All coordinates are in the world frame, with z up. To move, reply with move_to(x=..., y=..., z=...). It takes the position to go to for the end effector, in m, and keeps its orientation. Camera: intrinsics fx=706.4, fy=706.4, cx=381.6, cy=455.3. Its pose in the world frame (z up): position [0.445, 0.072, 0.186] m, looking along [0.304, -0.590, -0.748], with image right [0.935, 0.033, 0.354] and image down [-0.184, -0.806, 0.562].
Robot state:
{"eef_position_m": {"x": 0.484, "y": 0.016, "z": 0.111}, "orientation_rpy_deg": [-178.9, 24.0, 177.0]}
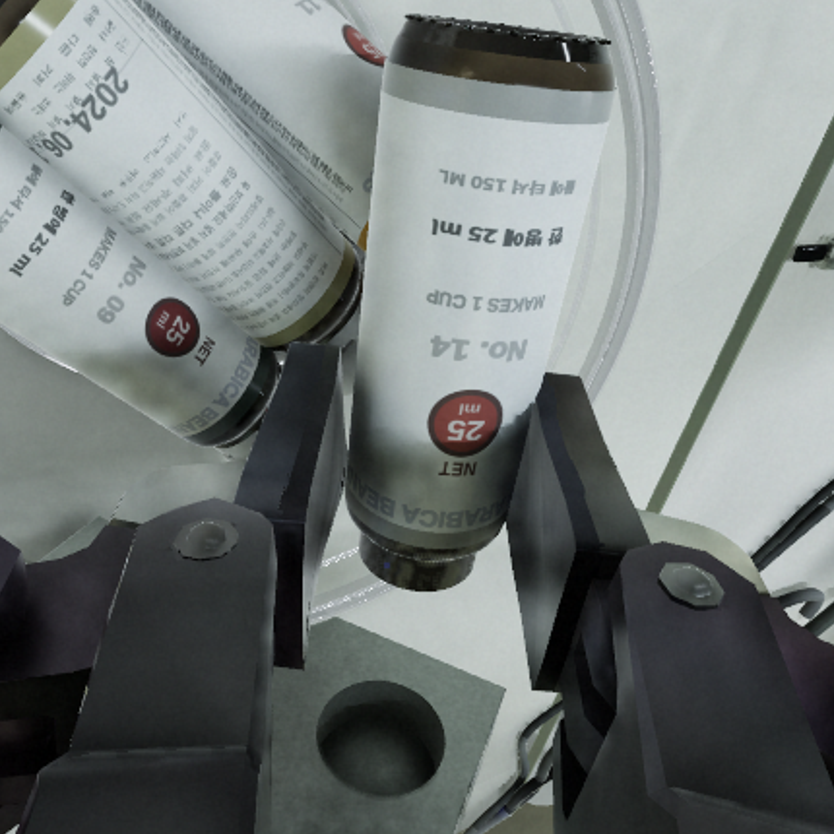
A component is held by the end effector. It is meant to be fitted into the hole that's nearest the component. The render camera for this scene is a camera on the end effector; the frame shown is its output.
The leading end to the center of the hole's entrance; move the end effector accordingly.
move_to(x=0.480, y=-0.032, z=0.111)
